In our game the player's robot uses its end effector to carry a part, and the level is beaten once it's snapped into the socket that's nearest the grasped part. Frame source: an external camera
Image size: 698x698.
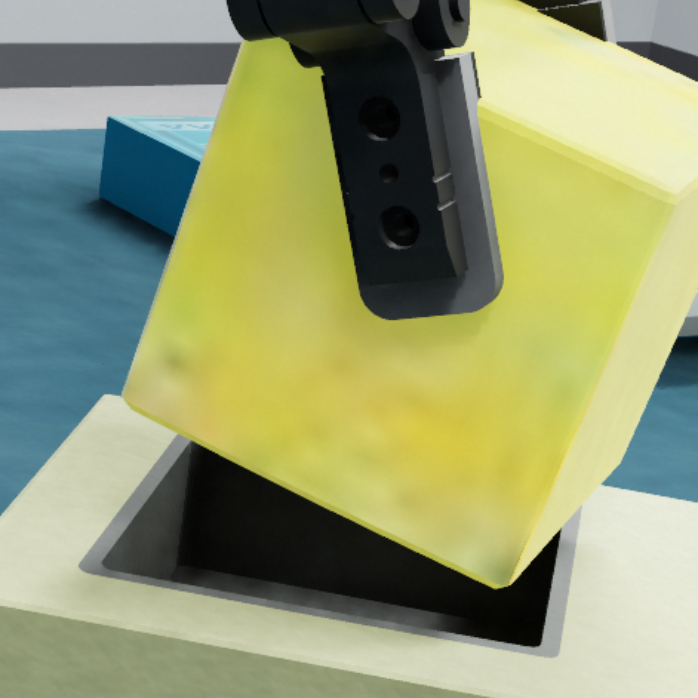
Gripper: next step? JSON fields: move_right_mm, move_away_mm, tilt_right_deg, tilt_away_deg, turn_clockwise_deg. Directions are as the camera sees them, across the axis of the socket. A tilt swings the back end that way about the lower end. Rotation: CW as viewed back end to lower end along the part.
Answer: {"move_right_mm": -2.9, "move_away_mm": 1.0, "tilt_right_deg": -11, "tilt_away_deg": 5, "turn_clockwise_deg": -13}
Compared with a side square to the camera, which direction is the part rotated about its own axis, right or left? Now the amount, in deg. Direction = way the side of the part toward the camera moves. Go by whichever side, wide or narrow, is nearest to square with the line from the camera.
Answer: Left, 13°
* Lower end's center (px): [382, 440]
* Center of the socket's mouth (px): [350, 533]
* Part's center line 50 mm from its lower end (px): [482, 176]
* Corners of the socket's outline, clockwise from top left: [191, 434], [567, 503], [539, 650], [97, 567]
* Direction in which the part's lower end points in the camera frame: [-0.34, 0.85, 0.39]
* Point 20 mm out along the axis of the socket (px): [367, 425]
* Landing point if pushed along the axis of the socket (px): [367, 537]
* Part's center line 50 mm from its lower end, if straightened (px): [426, 155]
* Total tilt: 12°
